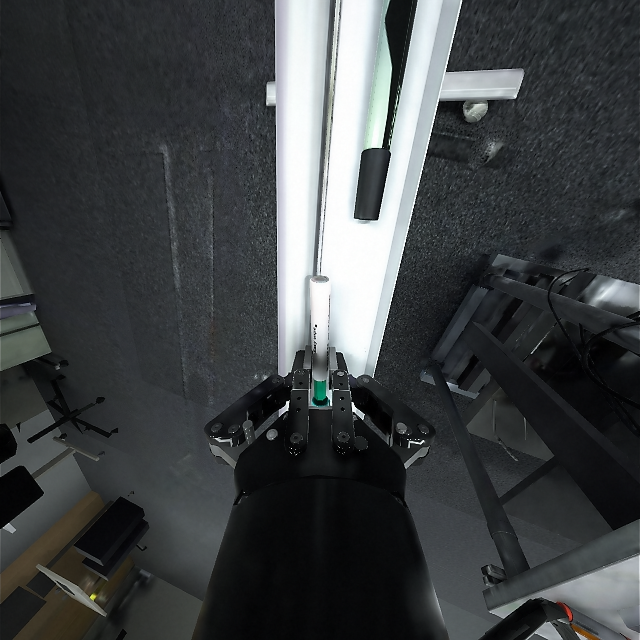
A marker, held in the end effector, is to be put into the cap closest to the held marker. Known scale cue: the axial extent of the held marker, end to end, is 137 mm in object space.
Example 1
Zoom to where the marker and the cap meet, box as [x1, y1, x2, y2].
[270, 340, 370, 440]
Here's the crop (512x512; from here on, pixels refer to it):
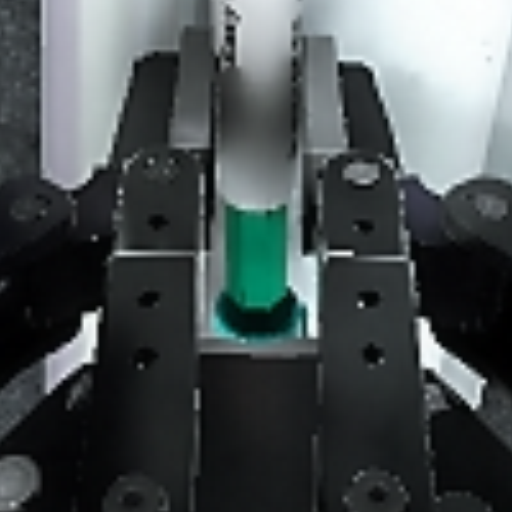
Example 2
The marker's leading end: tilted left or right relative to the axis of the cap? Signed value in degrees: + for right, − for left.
0
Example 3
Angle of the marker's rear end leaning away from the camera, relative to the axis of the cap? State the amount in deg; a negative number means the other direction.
-9
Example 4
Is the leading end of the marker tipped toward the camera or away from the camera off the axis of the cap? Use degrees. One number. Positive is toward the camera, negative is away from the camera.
-9
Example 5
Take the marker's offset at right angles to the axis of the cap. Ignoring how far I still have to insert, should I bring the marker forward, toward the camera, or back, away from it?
I should bring it forward.
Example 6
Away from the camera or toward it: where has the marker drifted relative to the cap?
Away from it
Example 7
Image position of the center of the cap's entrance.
(257, 307)
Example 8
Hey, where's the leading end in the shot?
(256, 283)
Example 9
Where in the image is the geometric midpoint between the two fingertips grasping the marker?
(257, 72)
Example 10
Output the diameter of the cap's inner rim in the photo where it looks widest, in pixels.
71
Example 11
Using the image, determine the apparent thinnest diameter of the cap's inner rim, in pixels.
54
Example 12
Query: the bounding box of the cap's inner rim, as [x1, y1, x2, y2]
[222, 281, 293, 335]
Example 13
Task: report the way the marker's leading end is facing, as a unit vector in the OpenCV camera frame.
[0.00, 0.84, 0.54]
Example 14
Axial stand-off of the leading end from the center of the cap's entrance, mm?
3.0 mm
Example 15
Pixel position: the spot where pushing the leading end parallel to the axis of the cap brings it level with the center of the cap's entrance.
(256, 293)
